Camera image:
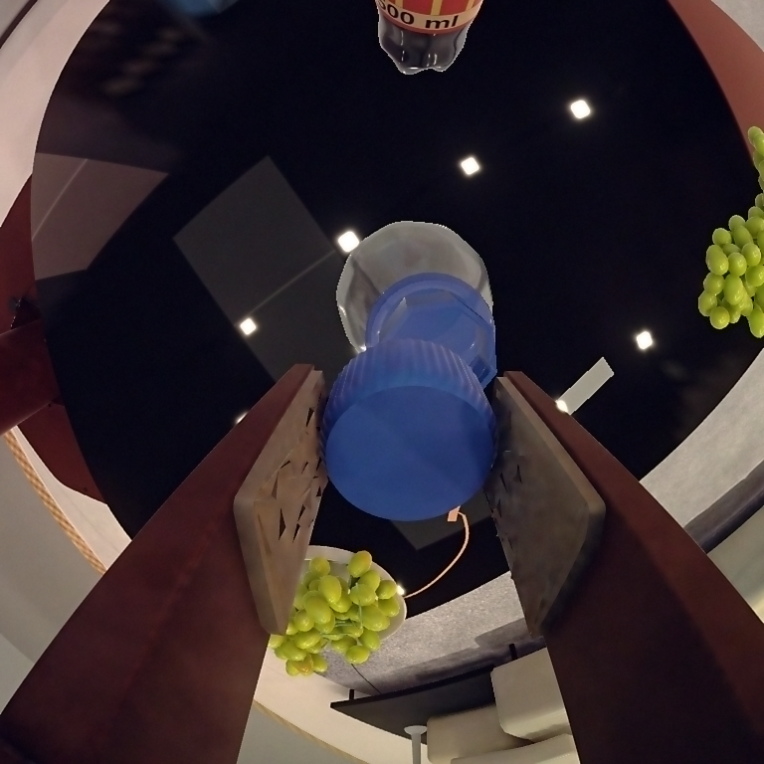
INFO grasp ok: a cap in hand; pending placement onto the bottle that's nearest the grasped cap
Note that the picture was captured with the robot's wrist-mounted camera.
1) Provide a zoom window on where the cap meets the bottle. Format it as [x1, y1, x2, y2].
[250, 210, 570, 530]
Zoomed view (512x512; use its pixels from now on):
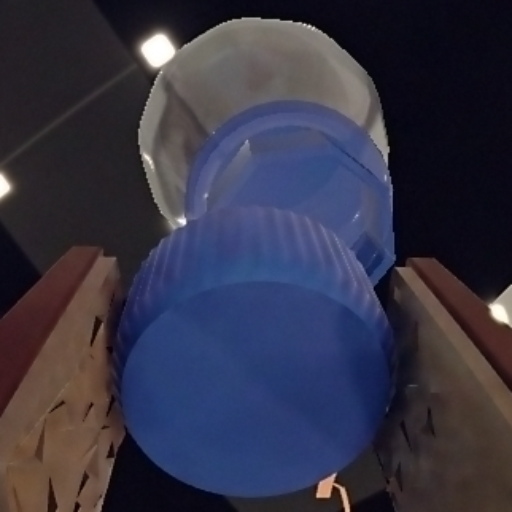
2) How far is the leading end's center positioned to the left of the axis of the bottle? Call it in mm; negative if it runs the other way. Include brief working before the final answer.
Leading end at (250, 323), bottle at (303, 239)
Gap along the axis ≈ 5.5 mm
Pushed straight on, it lands at (249, 305)
Its miss has a component of 67.3 px to the left
Scale that way ≈ 7.82 px/mm
Offset = 67.3 / 7.82 = 8.6 mm
Final answer: 8.6
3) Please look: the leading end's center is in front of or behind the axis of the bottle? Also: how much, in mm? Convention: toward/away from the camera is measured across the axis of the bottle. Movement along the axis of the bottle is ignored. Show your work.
Leading end at (250, 323), bottle at (303, 239)
Gap along the axis ≈ 5.5 mm
Pushed straight on, it lands at (249, 305)
Its miss has a component of 52.9 px away from the viewer
Scale that way ≈ 7.28 px/mm
Offset = 52.9 / 7.28 = 7.3 mm
Final answer: 7.3 mm behind
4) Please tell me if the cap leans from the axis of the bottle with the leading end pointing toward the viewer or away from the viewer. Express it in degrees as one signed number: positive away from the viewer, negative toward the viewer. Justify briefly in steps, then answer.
Leading end at (250, 323)
10 mm back along its center line: (254, 369)
If it were straight, that would be at (254, 364)
The difference has a component of 5.2 px away from the viewer
At about 8.04 px/mm, that's 5.2 / 8.04 = 0.6 mm
Its back end leans asin(0.6 / 10) = 3° that way, so its leading end points toward the viewer
Final answer: -3
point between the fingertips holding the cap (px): (251, 349)
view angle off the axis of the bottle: 19 deg
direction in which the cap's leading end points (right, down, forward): [0.02, -0.43, 0.90]
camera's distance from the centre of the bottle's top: 7.6 cm
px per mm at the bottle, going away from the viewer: 7.5
